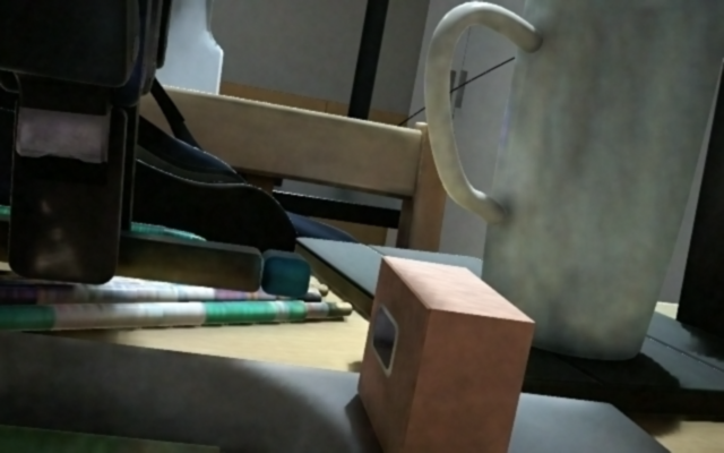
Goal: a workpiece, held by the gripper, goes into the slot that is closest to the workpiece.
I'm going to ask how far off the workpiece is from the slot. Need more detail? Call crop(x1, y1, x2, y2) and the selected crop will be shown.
crop(50, 80, 420, 450)
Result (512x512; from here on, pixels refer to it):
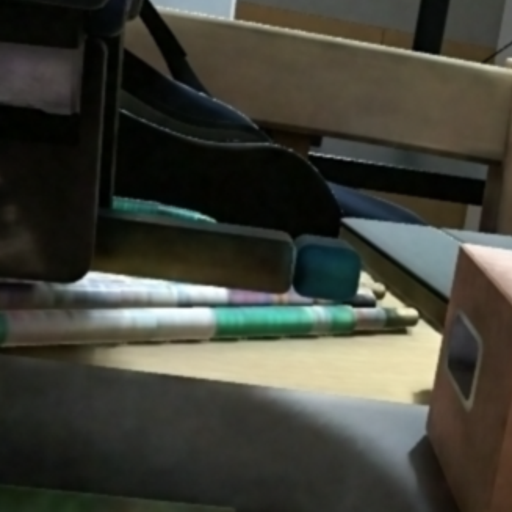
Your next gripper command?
Turn the workpiece 6° clockwise, as seen from its back end. Move the workpiece 11.9 mm toward the bottom of the picture and 1.5 mm nearer to the camera. Then slide it straight in.
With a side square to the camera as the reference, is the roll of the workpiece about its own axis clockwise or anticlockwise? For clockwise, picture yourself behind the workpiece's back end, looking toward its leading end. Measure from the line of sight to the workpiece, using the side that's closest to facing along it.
Clockwise
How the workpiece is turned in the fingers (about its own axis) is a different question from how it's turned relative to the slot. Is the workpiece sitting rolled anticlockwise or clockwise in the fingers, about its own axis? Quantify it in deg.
10° anticlockwise
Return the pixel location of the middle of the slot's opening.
(462, 355)
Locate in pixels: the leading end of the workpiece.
(355, 271)
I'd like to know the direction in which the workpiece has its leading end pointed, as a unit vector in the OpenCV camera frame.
[0.97, 0.14, 0.18]
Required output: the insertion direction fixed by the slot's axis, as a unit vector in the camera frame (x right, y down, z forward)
[0.97, 0.15, 0.19]
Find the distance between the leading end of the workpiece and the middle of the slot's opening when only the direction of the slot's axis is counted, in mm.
20.4
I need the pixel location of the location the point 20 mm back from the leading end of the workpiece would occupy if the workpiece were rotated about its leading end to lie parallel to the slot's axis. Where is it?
(239, 254)
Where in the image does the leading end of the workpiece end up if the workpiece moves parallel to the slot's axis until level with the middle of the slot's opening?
(469, 287)
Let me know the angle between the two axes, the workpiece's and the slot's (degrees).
1
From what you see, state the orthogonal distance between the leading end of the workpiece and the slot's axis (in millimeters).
12.0
